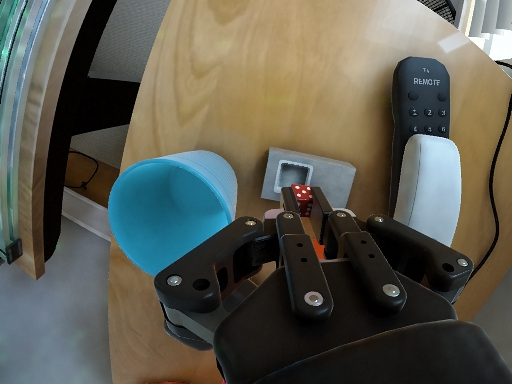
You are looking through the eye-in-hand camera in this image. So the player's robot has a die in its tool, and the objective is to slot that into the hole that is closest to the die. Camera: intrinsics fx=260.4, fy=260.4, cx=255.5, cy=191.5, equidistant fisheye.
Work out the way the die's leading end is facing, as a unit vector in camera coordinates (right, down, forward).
[0.00, -0.64, 0.77]

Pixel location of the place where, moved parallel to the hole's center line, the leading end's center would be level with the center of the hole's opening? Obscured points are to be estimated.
(297, 185)

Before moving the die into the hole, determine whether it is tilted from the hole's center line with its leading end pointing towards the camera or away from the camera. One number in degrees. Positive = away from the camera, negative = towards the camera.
-21

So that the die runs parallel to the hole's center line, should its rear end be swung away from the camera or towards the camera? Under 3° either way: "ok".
towards

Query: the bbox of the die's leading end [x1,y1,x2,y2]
[286, 183, 313, 202]

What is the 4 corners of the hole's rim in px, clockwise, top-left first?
(281, 162), (310, 167), (304, 195), (276, 190)

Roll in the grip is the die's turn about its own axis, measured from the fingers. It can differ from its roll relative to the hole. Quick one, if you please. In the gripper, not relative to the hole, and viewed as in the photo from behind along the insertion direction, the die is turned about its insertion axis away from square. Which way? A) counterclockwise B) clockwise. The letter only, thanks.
B

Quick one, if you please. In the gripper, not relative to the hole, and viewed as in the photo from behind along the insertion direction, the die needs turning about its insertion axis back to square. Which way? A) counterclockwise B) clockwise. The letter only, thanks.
A

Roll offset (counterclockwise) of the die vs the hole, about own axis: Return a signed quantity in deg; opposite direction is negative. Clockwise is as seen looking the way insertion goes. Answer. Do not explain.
2

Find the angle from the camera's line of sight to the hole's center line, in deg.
16°

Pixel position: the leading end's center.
(299, 193)

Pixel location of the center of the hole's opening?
(293, 179)

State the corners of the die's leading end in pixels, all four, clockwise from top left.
(291, 183), (313, 185), (307, 202), (286, 200)

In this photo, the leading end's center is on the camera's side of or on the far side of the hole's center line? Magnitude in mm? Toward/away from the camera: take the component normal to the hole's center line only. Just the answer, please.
far side, 5.4 mm

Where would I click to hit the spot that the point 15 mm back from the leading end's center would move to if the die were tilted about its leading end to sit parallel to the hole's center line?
(301, 201)
